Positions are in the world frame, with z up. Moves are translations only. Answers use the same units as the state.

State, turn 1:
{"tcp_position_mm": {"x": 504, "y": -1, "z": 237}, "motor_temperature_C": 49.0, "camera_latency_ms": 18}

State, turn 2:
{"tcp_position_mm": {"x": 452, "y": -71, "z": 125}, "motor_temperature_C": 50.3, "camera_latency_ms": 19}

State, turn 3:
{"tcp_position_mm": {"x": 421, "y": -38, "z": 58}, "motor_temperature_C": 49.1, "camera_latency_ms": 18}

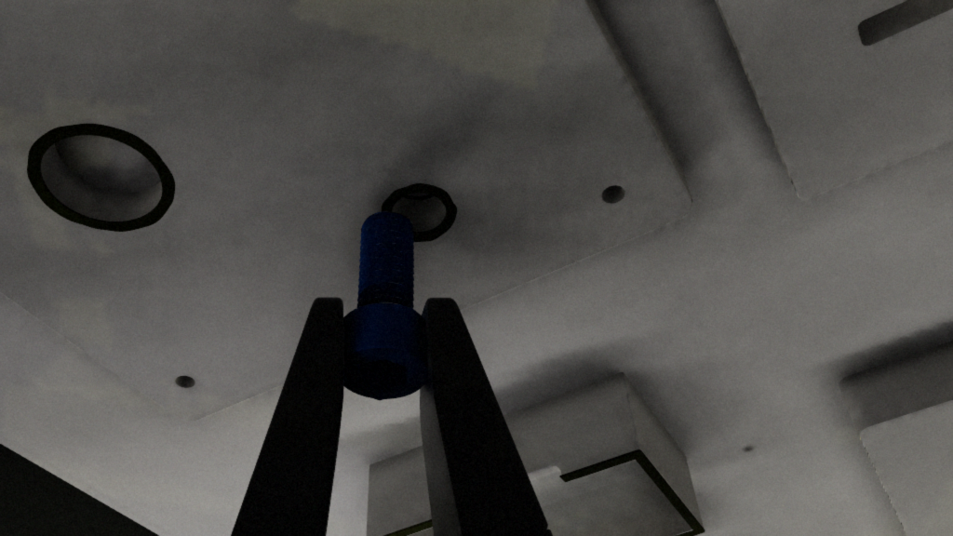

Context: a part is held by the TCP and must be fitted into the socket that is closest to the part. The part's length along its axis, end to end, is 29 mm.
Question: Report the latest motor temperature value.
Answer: 49.1 C

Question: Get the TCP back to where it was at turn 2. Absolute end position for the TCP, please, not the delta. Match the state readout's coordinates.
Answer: {"x": 452, "y": -71, "z": 125}
